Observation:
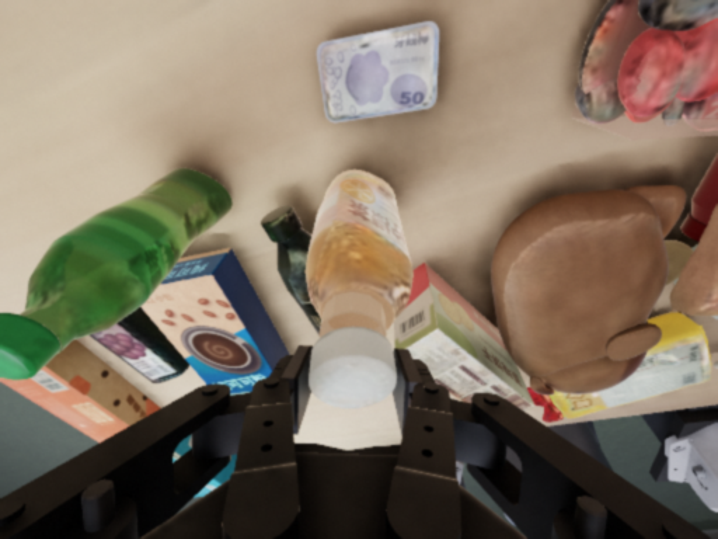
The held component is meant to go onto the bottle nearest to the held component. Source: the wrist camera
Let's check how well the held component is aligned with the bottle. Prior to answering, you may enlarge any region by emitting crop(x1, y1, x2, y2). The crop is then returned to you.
crop(270, 270, 420, 420)
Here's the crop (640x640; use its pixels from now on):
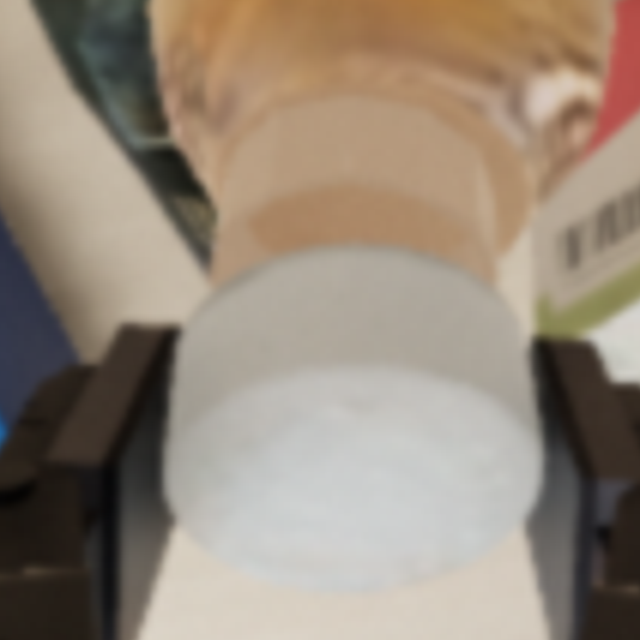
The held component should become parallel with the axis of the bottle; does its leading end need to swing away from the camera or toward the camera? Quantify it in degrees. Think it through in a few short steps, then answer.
Leading end at (350, 361)
10 mm back along its center line: (353, 437)
If it were straight, that would be at (345, 436)
The difference has a component of 0.3 px away from the camera
At about 5.9 px/mm, that's 0.3 / 5.9 = 0.1 mm
Its rear end leans asin(0.1 / 10) = 1° that way, so its leading end points toward the camera
Answer: Away, 1 deg
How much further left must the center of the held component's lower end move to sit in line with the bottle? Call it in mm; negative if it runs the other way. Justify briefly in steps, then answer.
Leading end at (350, 361), bottle at (352, 280)
Gap along the axis ≈ 8.7 mm
Pushed straight on, it lands at (355, 301)
Its miss has a component of 4.4 px right
Scale that way ≈ 8.66 px/mm
Offset = 4.4 / 8.66 = 0.5 mm
Answer: 0.5
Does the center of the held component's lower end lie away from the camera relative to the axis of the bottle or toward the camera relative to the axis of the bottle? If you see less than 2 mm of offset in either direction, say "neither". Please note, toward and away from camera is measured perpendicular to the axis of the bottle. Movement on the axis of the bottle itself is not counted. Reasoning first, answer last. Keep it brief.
Leading end at (350, 361), bottle at (352, 280)
Gap along the axis ≈ 8.7 mm
Pushed straight on, it lands at (355, 301)
Its miss has a component of 20.7 px away from the camera
Scale that way ≈ 5.9 px/mm
Offset = 20.7 / 5.9 = 3.5 mm
Answer: Away
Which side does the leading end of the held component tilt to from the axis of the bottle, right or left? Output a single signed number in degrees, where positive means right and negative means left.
-5
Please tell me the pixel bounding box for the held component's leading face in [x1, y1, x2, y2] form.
[175, 239, 525, 466]
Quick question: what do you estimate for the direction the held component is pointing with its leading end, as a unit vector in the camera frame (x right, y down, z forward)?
[-0.04, -0.59, 0.81]
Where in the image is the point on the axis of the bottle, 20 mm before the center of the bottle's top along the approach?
(341, 425)
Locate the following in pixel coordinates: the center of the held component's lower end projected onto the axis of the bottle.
(347, 340)
